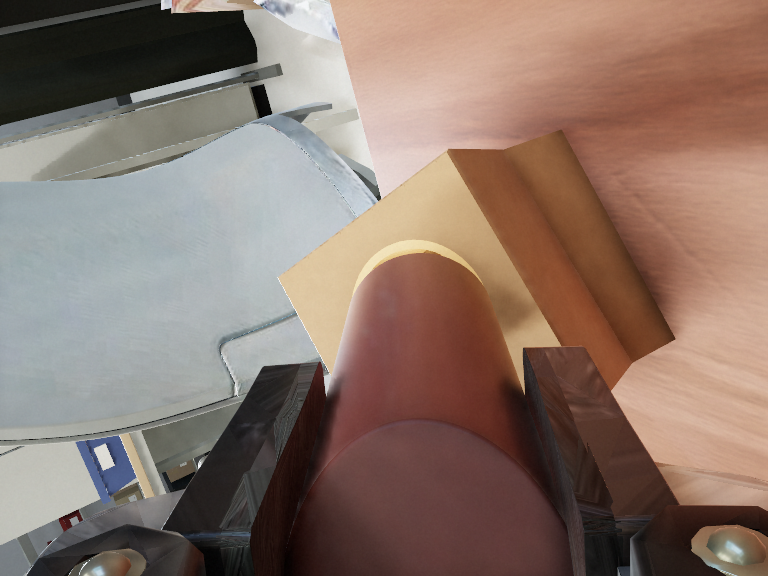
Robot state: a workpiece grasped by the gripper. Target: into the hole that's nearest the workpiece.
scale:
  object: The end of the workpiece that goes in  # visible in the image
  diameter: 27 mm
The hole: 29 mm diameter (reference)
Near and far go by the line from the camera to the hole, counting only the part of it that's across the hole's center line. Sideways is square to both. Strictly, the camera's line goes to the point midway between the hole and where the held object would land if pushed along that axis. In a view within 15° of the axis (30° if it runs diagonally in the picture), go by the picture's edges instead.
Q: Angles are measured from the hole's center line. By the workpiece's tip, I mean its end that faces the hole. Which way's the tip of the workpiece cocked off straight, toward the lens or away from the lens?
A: Away

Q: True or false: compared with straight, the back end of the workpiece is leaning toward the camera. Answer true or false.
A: true

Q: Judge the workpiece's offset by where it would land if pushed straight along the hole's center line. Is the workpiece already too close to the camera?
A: Yes

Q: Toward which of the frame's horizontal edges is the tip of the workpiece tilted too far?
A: Toward the top edge

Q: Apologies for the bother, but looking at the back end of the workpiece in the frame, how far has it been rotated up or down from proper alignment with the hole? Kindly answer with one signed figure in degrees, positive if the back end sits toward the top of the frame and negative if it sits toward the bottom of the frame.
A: -18.1°
